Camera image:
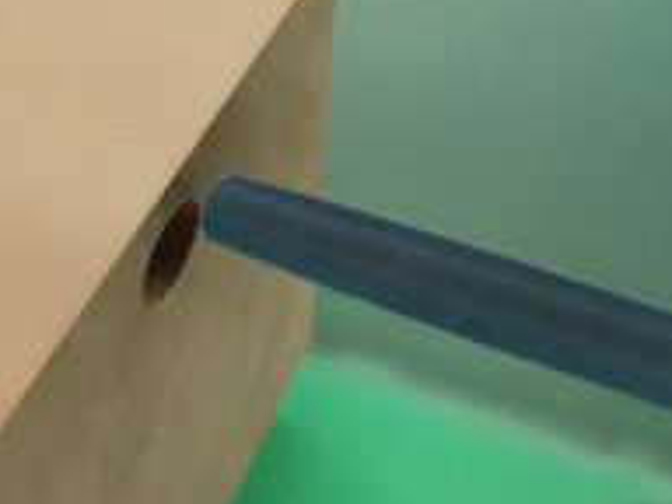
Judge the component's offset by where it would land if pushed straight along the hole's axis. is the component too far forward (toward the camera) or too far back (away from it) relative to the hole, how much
too far forward, 4.9 mm
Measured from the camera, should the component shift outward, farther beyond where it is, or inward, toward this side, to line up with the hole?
Outward
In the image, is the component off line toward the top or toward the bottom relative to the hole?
Toward the top
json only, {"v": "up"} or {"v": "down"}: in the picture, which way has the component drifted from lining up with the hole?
{"v": "up"}
